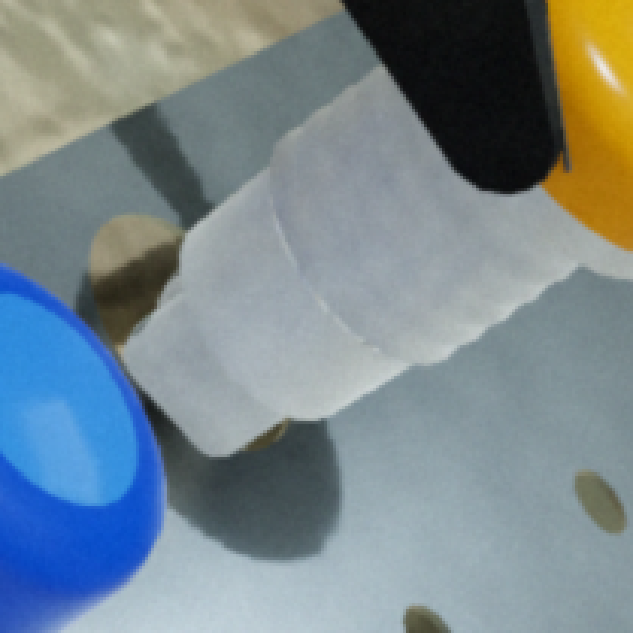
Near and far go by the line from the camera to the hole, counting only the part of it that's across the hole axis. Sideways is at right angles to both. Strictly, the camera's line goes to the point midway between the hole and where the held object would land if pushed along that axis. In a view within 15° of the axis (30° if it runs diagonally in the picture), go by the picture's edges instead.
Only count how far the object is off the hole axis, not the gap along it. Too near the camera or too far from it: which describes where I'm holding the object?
Too near the camera.
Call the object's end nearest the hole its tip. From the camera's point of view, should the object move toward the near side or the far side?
Toward the far side.
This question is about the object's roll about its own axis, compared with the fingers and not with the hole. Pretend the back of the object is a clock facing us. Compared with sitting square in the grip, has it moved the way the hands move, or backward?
It has moved backward, 10°.
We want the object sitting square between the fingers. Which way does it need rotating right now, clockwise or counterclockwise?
It needs rotating clockwise, by 10°.
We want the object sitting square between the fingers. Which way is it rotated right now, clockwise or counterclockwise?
Right now it's rotated counterclockwise, by 10°.
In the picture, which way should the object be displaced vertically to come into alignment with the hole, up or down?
Up
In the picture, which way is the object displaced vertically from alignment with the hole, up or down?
Down
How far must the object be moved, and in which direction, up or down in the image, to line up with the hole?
2.4 mm up
